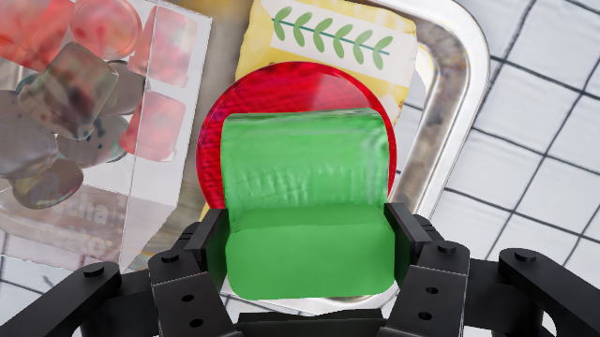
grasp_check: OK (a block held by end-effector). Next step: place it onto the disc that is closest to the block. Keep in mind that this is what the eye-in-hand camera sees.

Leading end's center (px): (302, 177)
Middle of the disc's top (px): (297, 166)
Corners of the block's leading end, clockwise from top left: (229, 113), (370, 106), (370, 235), (241, 241)
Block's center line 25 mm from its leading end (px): (303, 194)
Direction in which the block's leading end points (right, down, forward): [-0.01, -0.26, 0.97]
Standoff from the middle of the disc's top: 2.7 mm
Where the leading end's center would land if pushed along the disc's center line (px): (302, 175)
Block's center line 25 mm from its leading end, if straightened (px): (303, 196)
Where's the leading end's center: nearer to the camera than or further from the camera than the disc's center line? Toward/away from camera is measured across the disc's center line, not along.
Further
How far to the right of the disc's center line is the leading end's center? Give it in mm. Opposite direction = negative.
2.4
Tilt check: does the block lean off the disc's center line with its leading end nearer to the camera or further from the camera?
Further
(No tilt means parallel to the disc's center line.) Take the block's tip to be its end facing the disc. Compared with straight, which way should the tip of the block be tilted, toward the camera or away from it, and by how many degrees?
Toward the camera, 2°
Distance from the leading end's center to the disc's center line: 5.1 mm
